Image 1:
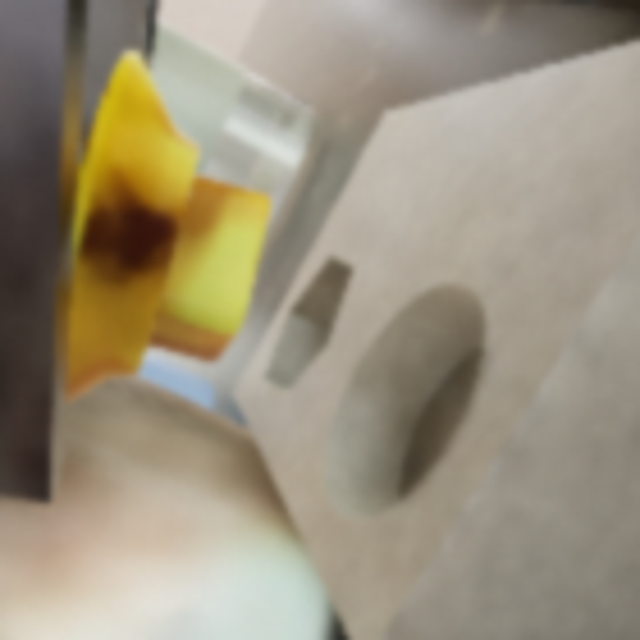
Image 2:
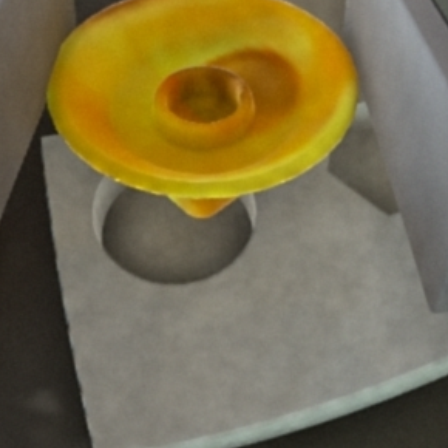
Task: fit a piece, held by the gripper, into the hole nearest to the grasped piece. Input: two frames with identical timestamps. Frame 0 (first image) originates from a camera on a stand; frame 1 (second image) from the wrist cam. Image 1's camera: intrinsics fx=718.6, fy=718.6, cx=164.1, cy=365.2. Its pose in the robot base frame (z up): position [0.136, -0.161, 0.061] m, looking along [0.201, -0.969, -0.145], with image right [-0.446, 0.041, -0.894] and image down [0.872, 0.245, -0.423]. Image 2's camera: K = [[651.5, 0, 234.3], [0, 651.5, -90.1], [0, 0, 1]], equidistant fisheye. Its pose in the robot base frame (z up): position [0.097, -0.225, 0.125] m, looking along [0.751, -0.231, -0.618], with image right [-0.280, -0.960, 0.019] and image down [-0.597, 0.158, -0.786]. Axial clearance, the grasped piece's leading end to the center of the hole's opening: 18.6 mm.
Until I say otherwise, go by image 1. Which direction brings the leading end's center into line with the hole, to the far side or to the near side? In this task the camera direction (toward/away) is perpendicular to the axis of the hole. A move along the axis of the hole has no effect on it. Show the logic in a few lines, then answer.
Image 1: leading end at [243, 284], hole at [394, 399]
Image 2: leading end at [203, 164], hole at [173, 209]
Let g be the gap along the axis, d the offset away from image 1's camera, and s the offset downward in image 1
s ≈ -3.6 mm
In image 1 it looks 18.6 mm out along the axis: 0.9 g + 0.43 d + 0.01 s = 18.6
In image 2 it looks 4.8 mm across the axis (right is positive): 0.98 d - 0.19 s = 4.8
Solving: g = 18.7 mm, d = 4.2 mm
=> Near side
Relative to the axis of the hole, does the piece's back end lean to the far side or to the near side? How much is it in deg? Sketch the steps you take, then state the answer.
If it were straight, the piece would be seen about 79° from end-on
It's seen about 83° from end-on
Its back end leans 83 - 79 = 4° to the far side, so its leading end points to the near side
=> Far side, 4 deg
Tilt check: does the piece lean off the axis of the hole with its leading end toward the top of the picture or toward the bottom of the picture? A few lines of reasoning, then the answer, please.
Leading end at [243, 284]
10 mm back along its center line: [150, 258]
If it were straight, that would be at [156, 241]
The difference has a component of 18.4 px toward the bottom of the picture
At about 9.86 px/mm, that's 18.4 / 9.86 = 1.9 mm
Its back end leans asin(1.9 / 10) = 11° that way, so its leading end points toward the top of the picture
=> Up
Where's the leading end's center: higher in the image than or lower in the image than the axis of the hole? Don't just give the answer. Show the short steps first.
Leading end at [243, 284], hole at [394, 399]
Gap along the axis ≈ 18.6 mm
Pushed straight in, it lands at [395, 360]
Its miss has a component of 34.6 px toward the top of the picture
Scale that way ≈ 9.61 px/mm
Offset = 34.6 / 9.61 = 3.6 mm
=> Higher
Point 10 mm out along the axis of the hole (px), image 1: [310, 357]
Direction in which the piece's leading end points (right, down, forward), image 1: [0.96, 0.26, 0.05]
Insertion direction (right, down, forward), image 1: [0.89, 0.42, 0.14]
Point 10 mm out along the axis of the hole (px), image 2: [169, 180]
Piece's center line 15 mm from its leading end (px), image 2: [202, 83]
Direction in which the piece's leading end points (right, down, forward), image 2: [-0.02, 0.89, 0.45]
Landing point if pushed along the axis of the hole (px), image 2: [206, 220]
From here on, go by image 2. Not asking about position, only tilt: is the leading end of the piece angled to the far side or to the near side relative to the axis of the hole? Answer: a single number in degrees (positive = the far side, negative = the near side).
-11
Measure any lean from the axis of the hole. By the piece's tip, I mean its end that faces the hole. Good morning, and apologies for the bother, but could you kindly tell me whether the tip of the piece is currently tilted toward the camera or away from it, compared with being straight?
Toward
